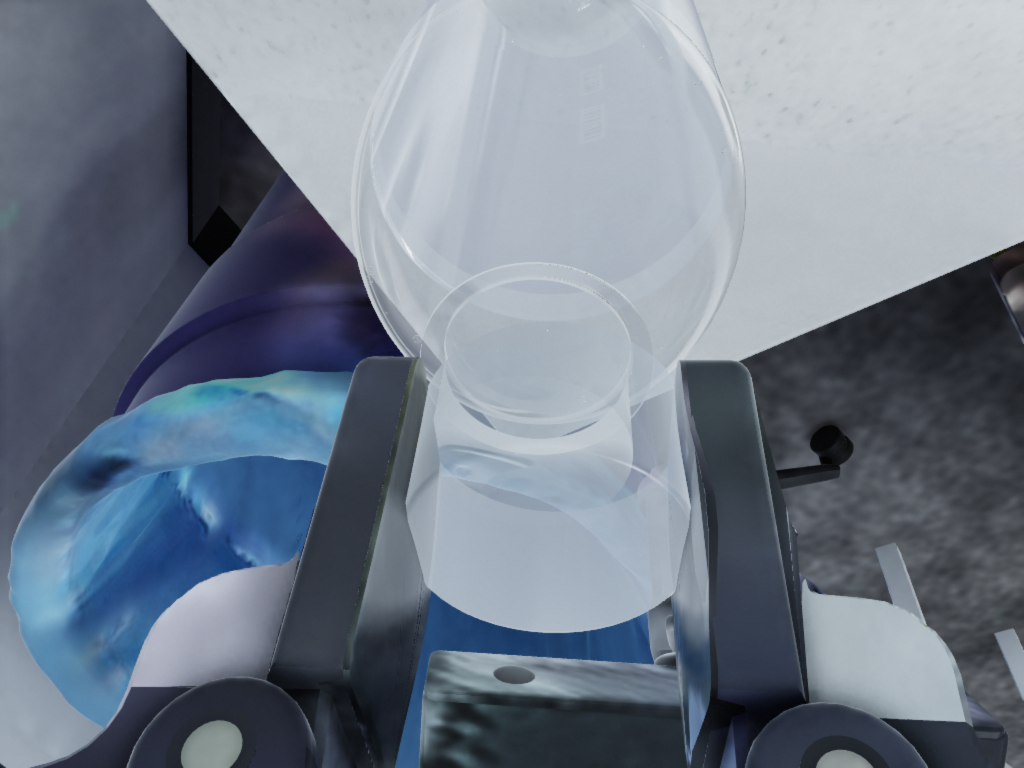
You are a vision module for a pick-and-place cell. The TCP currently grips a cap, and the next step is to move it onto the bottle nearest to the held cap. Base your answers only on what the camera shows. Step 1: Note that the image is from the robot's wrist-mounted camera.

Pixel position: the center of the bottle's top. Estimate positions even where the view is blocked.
(535, 371)
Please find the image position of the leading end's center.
(552, 425)
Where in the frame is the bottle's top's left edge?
(418, 364)
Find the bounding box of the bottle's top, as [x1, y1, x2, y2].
[419, 270, 653, 457]
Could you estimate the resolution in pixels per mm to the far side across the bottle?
5.6
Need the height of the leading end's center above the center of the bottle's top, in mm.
23 mm
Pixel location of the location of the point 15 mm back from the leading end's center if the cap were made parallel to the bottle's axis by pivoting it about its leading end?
(548, 524)
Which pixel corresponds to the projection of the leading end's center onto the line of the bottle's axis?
(528, 489)
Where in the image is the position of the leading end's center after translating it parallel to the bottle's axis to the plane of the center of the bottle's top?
(557, 310)
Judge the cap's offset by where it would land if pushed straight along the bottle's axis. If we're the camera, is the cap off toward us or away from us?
toward us
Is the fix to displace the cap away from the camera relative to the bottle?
Yes
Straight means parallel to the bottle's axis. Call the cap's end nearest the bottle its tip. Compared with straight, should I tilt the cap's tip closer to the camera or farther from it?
Farther from the camera.
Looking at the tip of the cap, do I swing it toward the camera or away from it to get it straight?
Away
